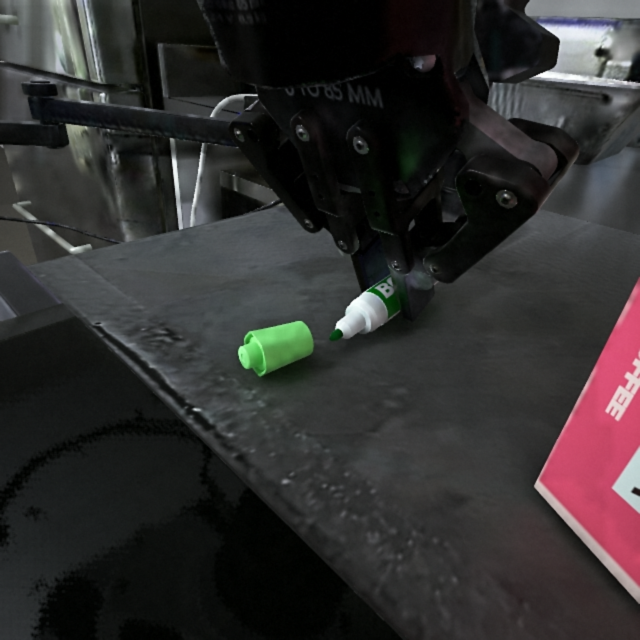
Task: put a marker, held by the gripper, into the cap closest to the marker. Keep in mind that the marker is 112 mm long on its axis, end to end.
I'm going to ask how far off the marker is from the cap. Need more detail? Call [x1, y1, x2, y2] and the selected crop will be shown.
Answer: [280, 290, 420, 430]
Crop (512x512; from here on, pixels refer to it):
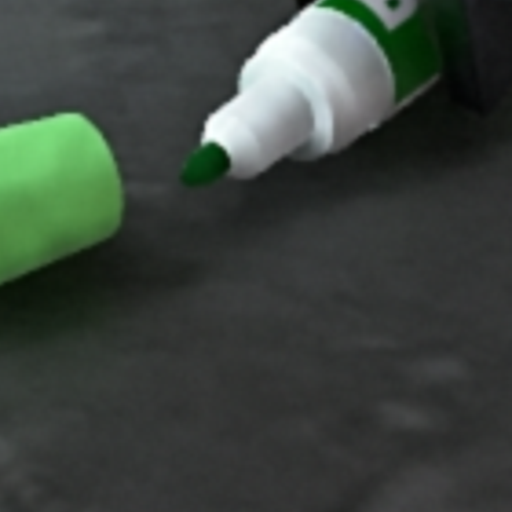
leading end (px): (184, 181)
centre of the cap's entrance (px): (86, 175)
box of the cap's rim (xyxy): [54, 119, 119, 232]
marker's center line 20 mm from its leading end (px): (289, 105)
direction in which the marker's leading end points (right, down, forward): [-0.68, 0.45, -0.58]
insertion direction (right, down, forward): [-0.82, 0.26, -0.51]
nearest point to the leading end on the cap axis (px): (172, 147)
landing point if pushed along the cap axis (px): (99, 210)

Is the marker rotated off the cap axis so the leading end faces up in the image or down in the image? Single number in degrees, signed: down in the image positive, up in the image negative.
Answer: 13.6

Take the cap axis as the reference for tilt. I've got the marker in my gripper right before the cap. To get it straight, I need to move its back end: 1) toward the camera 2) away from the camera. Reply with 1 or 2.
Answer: 1
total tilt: 14.5°
